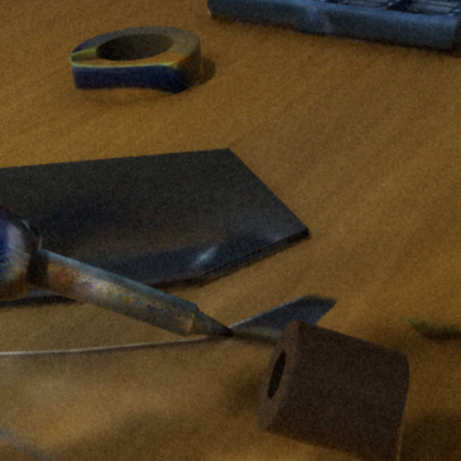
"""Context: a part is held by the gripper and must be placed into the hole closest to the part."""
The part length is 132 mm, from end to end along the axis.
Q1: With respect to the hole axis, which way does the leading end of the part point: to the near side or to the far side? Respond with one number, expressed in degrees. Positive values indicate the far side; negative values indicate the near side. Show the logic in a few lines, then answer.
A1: If it were straight, the part would be seen about 82° from end-on
It's seen about 81° from end-on
Its rear end leans 82 - 81 = 1° to the near side, so its leading end points to the far side
Answer: 1
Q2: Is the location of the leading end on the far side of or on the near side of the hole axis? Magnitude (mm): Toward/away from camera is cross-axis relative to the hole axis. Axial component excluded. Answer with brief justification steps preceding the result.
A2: Leading end at (235, 334), hole at (276, 374)
Gap along the axis ≈ 8.6 mm
Pushed straight in, it lands at (277, 347)
Its miss has a component of 8.0 px to the far side
Scale that way ≈ 1.09 px/mm
Offset = 8.0 / 1.09 = 7.3 mm
Answer: 7.3 mm to the far side
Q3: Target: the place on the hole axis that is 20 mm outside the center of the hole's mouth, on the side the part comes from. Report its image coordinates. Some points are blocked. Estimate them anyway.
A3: (173, 344)
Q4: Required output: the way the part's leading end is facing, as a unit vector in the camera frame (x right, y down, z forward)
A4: [0.95, 0.28, 0.11]
